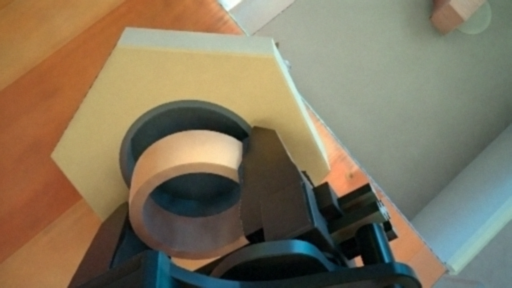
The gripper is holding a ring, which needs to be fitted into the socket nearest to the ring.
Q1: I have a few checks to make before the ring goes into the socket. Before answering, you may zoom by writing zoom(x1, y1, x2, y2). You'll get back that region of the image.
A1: zoom(60, 68, 280, 288)
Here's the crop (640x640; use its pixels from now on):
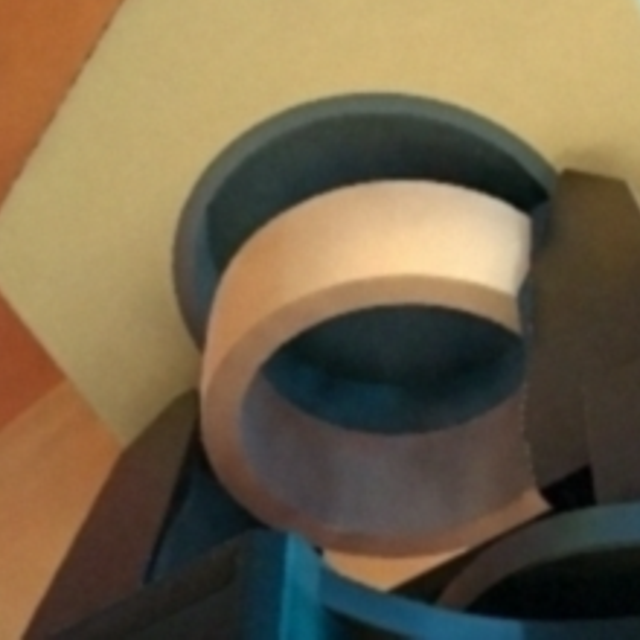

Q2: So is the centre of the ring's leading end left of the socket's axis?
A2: No

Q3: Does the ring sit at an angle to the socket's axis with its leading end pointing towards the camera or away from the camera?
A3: Towards

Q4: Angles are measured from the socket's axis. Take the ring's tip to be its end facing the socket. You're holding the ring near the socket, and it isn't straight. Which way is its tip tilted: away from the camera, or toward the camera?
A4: toward

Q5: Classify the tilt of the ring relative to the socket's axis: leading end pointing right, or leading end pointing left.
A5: Left

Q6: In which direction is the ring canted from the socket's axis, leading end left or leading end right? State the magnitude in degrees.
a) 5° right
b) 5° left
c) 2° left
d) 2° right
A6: b

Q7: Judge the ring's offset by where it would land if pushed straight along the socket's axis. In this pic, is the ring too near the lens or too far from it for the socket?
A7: Too far
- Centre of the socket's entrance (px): [386, 282]
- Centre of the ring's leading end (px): [401, 327]
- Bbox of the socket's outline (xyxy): [193, 112, 575, 432]
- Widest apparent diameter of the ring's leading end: 374 px
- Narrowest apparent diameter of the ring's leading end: 279 px
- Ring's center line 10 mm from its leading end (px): [403, 392]
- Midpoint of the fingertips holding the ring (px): [413, 346]
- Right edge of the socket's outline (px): [574, 303]
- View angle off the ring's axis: 42°
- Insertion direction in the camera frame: [-0.03, -0.51, 0.86]
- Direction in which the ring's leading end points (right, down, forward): [-0.11, -0.61, 0.78]
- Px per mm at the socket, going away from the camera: 7.6
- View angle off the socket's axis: 33°
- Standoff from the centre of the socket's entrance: 5.2 mm
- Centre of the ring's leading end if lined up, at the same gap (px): [382, 308]
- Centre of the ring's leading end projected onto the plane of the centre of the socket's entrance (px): [403, 301]
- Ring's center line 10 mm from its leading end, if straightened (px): [395, 383]
